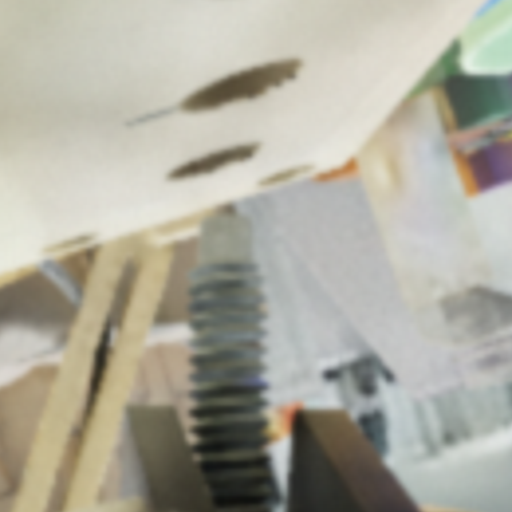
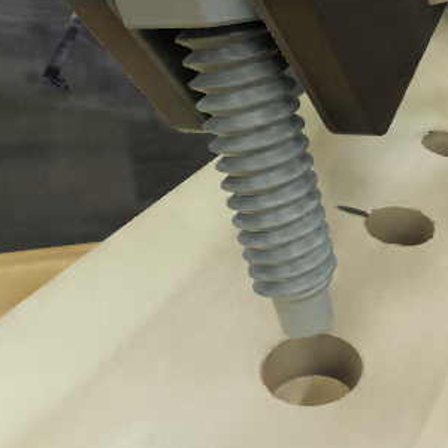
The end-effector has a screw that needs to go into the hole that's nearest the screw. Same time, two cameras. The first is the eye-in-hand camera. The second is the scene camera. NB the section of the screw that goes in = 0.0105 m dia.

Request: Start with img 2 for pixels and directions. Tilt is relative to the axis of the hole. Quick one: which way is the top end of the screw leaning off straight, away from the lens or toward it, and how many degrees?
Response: Away from the lens, 11°
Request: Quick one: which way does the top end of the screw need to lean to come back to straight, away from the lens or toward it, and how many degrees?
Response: Toward the lens, 11°
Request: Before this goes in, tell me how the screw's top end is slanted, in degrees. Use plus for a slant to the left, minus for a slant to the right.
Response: +14°
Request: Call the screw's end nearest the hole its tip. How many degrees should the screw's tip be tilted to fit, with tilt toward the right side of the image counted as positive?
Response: -14°
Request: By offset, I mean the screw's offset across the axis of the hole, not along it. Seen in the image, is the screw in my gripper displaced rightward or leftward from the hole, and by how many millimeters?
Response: Leftward, 1 mm
